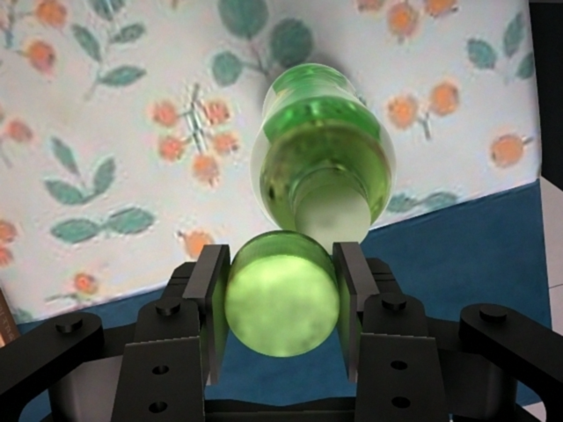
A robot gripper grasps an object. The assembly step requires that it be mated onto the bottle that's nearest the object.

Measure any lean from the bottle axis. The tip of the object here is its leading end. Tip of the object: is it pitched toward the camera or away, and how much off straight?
Away, 3°
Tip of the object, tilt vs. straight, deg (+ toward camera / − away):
-3°
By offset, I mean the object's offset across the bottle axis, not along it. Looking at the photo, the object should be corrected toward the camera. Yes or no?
Yes
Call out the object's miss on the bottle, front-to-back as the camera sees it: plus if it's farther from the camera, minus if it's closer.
+4 mm
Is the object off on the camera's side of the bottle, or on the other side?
the other side
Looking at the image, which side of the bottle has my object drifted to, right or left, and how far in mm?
Left, 17 mm
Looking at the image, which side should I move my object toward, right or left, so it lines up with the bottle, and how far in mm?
Right, 17 mm
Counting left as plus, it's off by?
17 mm
